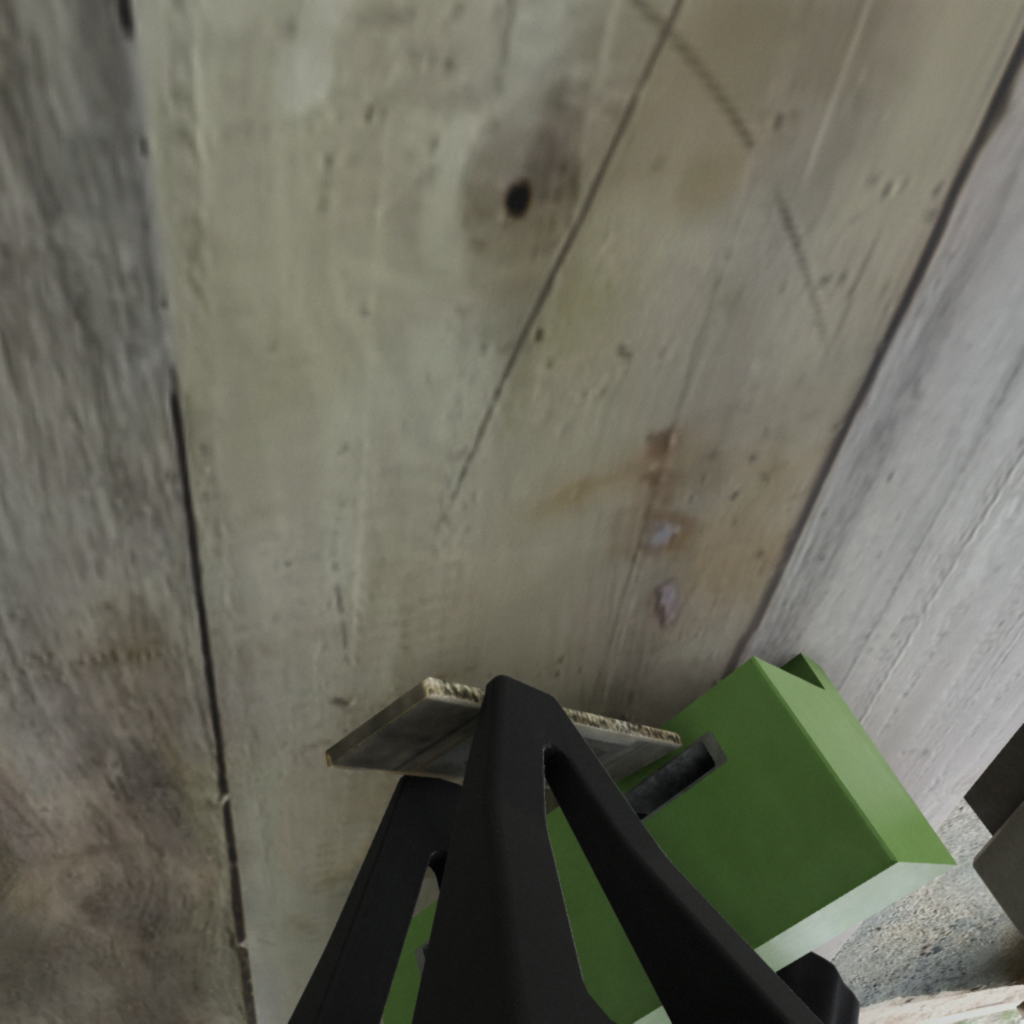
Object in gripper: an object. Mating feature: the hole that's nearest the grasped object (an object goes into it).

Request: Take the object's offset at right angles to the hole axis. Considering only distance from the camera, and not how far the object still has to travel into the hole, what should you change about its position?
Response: Move it closer to the camera

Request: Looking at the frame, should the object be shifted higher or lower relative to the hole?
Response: Lower

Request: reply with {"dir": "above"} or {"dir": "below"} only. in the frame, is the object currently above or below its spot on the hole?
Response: {"dir": "above"}

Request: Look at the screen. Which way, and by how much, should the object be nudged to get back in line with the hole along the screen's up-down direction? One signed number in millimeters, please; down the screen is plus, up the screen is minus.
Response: +4.5 mm

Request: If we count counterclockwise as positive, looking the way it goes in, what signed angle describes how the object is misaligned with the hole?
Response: -7°

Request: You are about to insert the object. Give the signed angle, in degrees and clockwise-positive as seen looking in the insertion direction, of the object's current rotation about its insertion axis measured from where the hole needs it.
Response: +7°

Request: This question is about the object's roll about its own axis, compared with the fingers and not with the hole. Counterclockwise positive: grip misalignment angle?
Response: -4°

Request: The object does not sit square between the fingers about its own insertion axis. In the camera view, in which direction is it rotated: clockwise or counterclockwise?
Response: Clockwise
